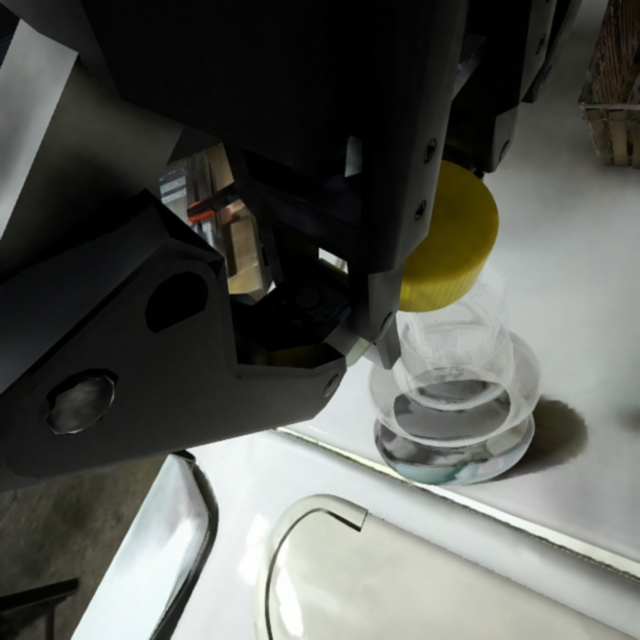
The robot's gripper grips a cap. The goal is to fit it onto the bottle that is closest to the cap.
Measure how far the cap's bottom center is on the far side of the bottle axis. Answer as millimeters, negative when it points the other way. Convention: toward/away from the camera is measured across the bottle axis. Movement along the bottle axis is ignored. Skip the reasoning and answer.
4.9
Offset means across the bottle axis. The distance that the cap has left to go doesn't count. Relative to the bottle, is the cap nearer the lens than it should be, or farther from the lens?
Farther
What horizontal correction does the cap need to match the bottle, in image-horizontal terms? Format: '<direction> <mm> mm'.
right 9.9 mm
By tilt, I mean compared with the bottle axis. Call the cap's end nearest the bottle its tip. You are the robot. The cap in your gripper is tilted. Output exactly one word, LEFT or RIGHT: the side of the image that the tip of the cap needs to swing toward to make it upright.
RIGHT
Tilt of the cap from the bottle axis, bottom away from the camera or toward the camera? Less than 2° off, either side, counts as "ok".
Away
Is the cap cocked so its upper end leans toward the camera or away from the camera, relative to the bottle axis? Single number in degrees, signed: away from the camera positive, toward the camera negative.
-5
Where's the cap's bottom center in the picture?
(413, 252)
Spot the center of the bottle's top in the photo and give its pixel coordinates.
(453, 288)
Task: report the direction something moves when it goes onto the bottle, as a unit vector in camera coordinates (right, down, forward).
[0.27, 0.45, 0.85]
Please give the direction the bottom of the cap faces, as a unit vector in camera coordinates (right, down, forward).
[0.12, 0.37, 0.92]
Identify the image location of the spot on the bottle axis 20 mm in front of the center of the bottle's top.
(454, 244)
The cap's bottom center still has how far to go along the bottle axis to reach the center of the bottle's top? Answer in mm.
11.3 mm
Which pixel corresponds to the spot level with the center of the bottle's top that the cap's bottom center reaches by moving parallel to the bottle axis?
(415, 275)
